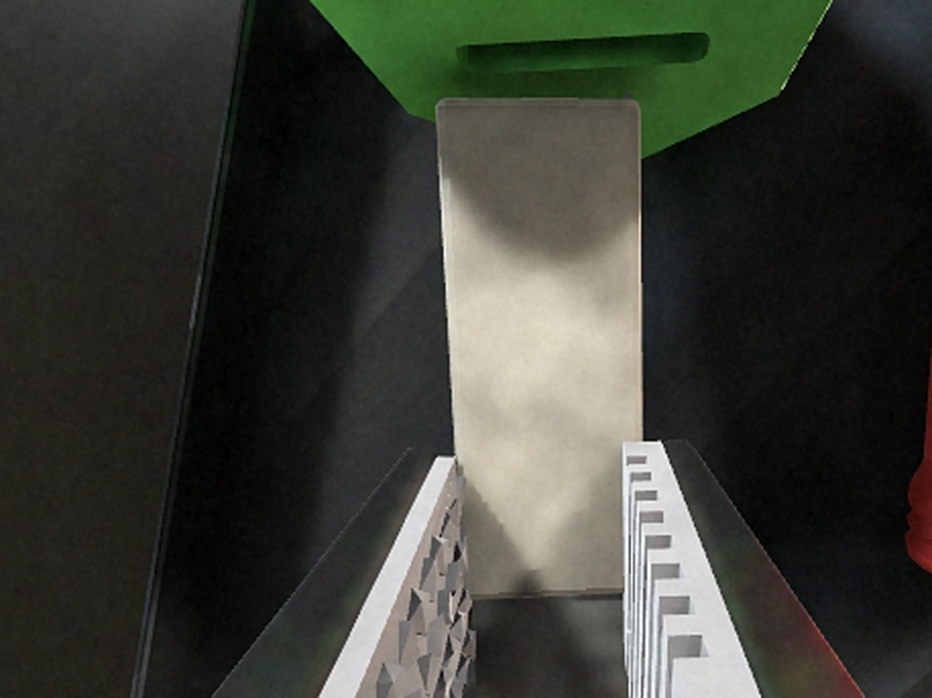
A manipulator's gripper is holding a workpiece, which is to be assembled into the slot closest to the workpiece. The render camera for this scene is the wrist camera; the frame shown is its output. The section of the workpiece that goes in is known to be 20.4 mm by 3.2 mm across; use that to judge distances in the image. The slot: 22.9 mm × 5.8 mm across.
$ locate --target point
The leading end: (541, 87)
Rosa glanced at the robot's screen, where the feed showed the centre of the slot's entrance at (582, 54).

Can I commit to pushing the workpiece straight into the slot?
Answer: No. Roll the workpiece 8° counterclockwise, as seen from its tail end. Move the workpiece 0.4 cm right and 0.3 cm to the near side. Then slide it straight in.
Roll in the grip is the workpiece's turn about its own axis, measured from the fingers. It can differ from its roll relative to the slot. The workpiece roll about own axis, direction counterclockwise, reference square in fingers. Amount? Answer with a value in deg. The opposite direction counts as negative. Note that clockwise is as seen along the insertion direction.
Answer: -3
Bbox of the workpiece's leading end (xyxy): [443, 80, 637, 95]
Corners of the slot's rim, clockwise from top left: (450, 45), (713, 31), (705, 61), (466, 74)
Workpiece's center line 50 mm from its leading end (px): (545, 583)
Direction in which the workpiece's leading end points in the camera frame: [0.00, -0.99, -0.17]
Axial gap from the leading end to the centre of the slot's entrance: 0.2 cm
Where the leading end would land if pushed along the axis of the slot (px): (541, 69)
